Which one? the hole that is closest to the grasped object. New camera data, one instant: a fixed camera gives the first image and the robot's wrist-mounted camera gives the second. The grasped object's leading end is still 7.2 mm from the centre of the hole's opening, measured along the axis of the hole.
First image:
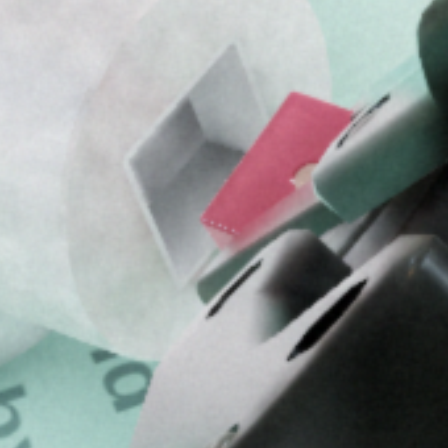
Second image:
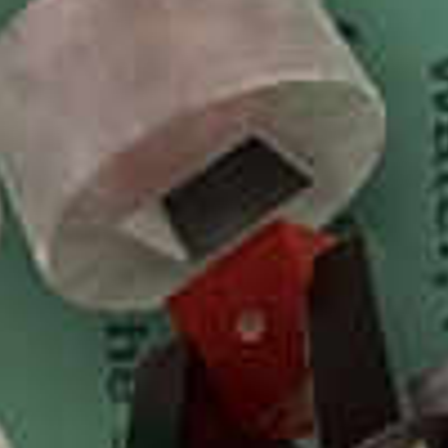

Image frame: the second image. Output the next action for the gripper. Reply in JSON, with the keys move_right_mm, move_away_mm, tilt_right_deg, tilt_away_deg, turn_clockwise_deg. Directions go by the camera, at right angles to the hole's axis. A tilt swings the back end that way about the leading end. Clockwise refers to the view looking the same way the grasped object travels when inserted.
{"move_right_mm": -0.3, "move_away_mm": -2.1, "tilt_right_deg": 3, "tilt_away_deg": 0, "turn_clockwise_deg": 10}
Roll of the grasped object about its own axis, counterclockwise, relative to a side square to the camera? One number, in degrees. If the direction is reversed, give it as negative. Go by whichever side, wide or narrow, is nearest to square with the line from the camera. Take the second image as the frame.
25
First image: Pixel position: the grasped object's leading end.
[275, 200]
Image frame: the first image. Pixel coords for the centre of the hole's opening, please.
[207, 161]
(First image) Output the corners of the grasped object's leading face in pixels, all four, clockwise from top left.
[290, 86], [350, 182], [261, 310], [195, 219]
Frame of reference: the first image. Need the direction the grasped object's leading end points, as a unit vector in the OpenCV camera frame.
[-0.81, -0.26, 0.52]
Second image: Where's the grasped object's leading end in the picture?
[260, 269]
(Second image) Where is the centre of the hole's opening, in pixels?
[221, 204]
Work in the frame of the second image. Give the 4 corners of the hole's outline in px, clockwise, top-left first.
[118, 227], [254, 133], [316, 182], [192, 267]
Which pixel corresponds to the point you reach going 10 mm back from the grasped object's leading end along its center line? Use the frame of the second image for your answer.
[302, 357]
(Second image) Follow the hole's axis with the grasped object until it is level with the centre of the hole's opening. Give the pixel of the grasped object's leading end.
[228, 211]
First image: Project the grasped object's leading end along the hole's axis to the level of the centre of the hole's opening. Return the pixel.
[212, 179]
